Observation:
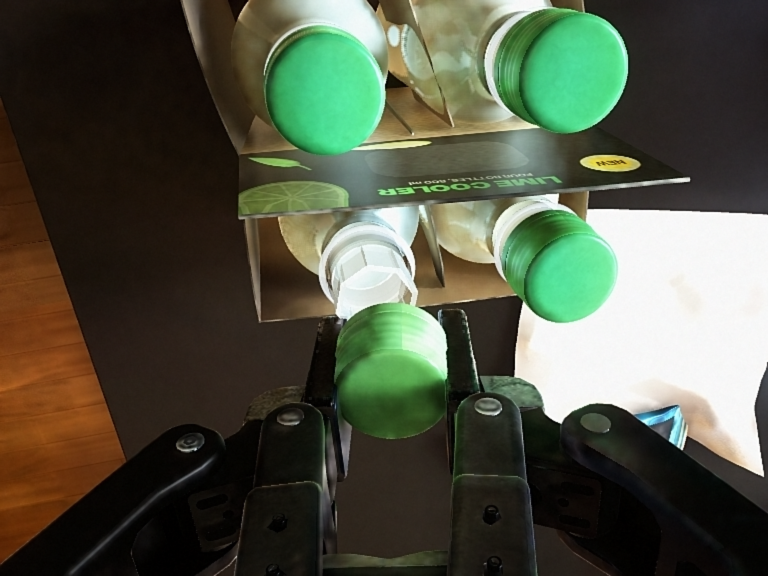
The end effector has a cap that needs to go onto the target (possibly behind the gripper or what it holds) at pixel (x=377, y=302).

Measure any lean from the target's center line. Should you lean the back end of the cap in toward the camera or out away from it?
toward
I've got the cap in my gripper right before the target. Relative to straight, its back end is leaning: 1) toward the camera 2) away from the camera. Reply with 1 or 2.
2
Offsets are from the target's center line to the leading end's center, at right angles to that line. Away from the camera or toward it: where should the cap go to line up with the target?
Toward it
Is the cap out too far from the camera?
Yes
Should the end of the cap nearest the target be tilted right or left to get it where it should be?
left
